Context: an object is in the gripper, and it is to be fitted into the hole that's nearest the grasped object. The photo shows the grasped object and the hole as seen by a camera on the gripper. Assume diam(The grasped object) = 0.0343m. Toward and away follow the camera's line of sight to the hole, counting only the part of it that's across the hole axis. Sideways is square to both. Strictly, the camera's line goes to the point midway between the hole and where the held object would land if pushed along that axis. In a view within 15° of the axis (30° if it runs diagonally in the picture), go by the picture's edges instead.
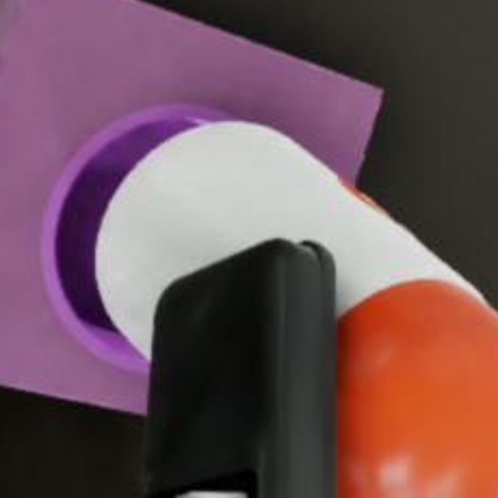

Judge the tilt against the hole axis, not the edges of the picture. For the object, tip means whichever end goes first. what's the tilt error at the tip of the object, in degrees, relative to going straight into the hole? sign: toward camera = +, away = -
+13°
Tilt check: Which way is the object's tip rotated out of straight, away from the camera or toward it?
The tip is rotated 13° toward the camera.
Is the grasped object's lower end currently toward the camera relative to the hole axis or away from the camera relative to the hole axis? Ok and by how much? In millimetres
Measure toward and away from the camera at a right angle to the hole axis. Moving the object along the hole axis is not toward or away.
Away, 0.5 mm
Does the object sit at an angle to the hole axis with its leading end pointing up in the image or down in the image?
Up
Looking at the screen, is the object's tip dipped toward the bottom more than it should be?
No
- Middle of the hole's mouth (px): [176, 239]
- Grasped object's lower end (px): [209, 235]
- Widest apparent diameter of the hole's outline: 248 px
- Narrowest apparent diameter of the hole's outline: 228 px
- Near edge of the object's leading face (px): [110, 190]
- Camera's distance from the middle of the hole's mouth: 17.1 cm
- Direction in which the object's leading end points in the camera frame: [-0.51, -0.28, 0.81]
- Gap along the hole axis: 9.0 mm
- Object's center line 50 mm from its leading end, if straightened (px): [379, 317]
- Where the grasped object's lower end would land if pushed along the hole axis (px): [188, 225]
